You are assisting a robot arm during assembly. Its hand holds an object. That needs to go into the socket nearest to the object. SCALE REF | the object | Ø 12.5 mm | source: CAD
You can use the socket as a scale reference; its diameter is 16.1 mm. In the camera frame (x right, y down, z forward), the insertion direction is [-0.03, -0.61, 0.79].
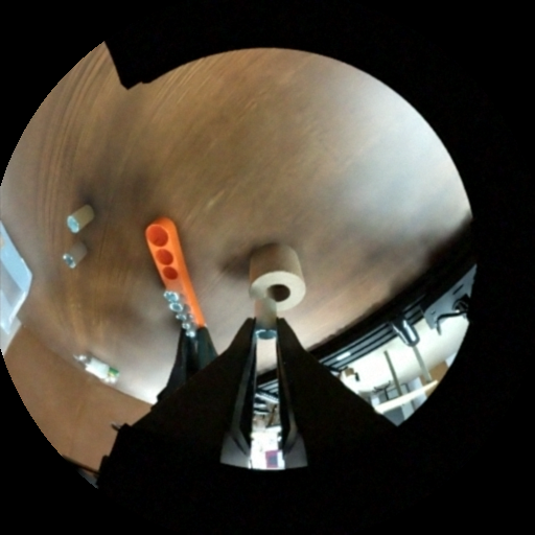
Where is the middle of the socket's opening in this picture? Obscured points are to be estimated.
(277, 293)
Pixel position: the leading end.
(265, 303)
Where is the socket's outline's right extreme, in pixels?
(290, 292)
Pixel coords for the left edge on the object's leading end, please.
(254, 303)
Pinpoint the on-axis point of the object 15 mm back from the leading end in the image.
(266, 326)
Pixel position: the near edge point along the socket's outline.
(277, 283)
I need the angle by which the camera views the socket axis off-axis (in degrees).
46
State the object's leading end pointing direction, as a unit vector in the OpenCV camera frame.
[-0.03, -0.69, 0.72]
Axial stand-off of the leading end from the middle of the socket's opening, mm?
7.7 mm
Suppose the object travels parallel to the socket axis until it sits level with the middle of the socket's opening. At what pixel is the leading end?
(265, 293)
